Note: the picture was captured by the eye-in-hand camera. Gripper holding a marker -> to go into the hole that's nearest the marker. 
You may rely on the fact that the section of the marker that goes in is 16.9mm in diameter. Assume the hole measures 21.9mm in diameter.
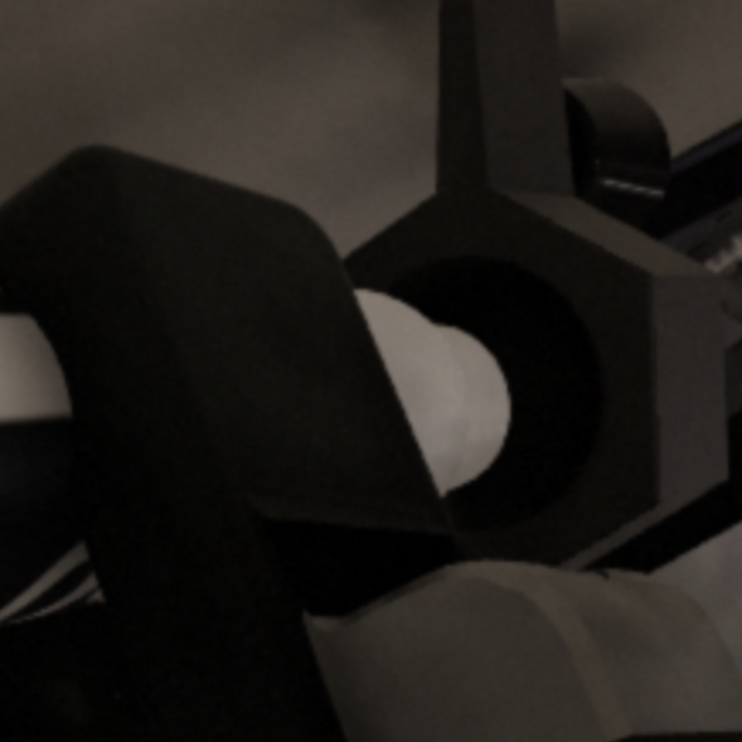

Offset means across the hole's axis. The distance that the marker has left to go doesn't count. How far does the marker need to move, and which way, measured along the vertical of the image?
0.6 mm toward the top

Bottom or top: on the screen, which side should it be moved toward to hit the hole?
top

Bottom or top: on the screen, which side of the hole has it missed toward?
bottom

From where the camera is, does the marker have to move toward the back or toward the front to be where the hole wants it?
back

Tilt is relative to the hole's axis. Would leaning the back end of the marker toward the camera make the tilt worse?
No
